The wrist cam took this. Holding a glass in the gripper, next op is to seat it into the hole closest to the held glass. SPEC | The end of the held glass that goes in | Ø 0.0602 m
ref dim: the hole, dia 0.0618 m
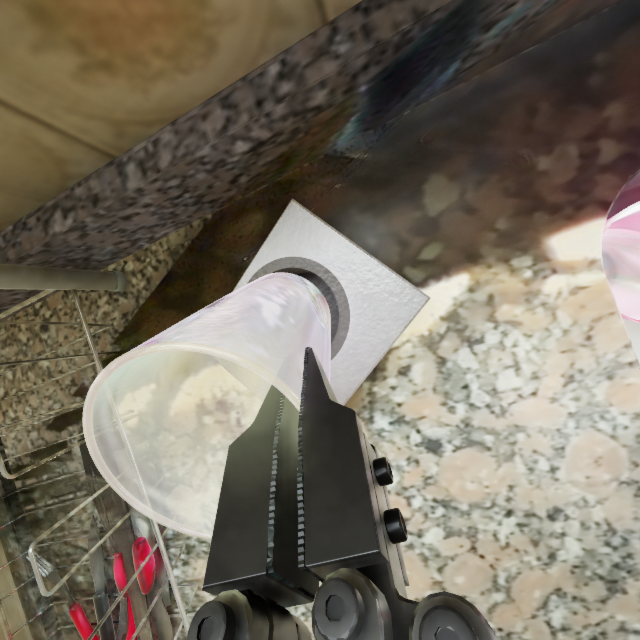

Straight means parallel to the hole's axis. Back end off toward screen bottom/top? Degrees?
Toward screen bottom, 18.3°

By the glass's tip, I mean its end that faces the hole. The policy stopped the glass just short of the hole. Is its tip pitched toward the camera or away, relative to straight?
Its tip is pitched away from the camera.

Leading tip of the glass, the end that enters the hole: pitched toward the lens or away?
Away

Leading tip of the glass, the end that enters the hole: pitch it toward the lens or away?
Toward the lens
